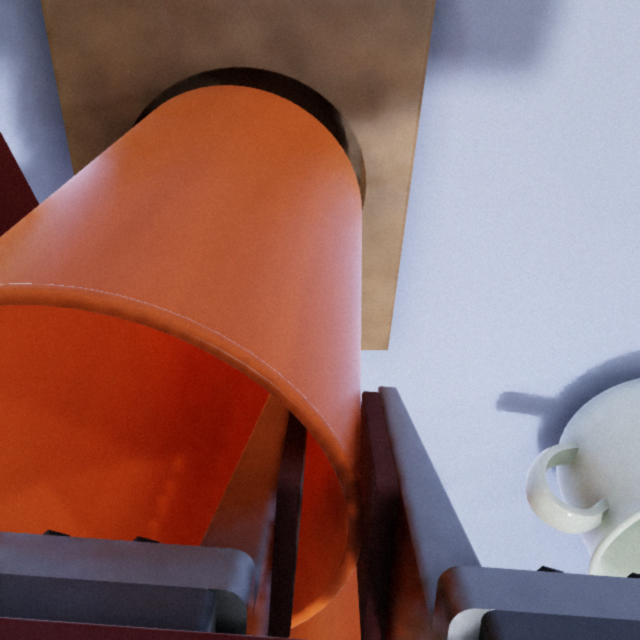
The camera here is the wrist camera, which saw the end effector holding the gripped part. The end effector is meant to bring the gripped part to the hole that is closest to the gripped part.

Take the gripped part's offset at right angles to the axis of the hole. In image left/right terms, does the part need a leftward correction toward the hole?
No

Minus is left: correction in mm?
1.0 mm

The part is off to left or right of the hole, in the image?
Left

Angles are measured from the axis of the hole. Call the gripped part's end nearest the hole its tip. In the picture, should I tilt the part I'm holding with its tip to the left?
Yes
